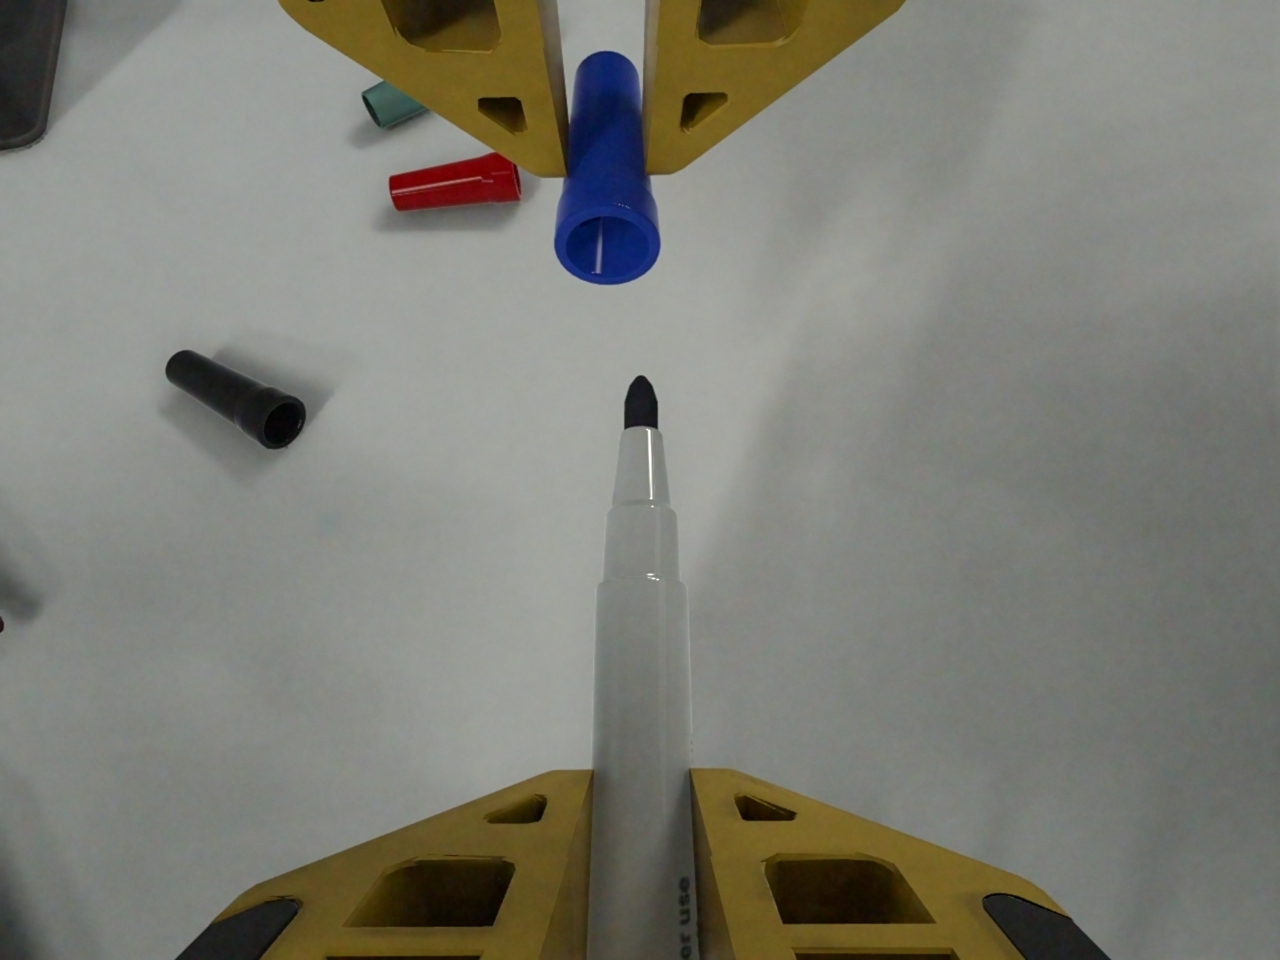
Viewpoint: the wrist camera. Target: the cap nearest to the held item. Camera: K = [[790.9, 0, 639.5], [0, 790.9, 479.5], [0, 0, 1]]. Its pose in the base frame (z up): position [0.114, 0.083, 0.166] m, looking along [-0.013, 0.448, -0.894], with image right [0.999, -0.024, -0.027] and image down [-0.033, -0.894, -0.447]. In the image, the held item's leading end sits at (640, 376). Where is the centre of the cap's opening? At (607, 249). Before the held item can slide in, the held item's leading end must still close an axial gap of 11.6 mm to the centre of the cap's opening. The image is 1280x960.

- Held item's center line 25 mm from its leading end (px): (641, 554)
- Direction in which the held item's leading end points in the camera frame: [0.00, -0.94, 0.35]
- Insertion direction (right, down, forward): [-0.02, -0.87, 0.49]
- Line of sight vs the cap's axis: 45°
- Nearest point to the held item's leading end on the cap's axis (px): (607, 318)
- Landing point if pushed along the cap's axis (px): (639, 310)
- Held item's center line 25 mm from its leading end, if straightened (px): (645, 544)
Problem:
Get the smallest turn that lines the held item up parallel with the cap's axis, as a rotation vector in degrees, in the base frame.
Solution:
[-9, 0, 1]
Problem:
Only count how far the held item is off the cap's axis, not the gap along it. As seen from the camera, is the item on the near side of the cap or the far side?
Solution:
far
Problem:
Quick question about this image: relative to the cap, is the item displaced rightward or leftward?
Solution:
It's displaced rightward.
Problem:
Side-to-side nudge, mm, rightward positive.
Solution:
-4.2 mm
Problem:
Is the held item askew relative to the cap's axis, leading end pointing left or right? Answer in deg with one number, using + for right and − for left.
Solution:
+1
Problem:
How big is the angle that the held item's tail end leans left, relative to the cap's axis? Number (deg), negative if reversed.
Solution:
+1
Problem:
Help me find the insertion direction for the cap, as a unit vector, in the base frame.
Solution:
[0.00, 1.00, -0.04]
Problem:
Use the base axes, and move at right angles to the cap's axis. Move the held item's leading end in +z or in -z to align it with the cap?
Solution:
+z
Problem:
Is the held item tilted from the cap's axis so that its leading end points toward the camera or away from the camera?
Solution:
Toward
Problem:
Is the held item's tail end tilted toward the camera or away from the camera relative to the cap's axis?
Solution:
Away
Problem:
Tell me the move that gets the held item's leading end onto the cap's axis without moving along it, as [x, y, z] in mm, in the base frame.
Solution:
[-3.8, 0.5, 12.1]
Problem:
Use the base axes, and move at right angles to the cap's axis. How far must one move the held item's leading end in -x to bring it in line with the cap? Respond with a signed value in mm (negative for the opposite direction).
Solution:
+3.8
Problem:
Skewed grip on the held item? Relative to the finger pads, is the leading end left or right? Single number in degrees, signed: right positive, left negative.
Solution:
0
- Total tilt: 9°
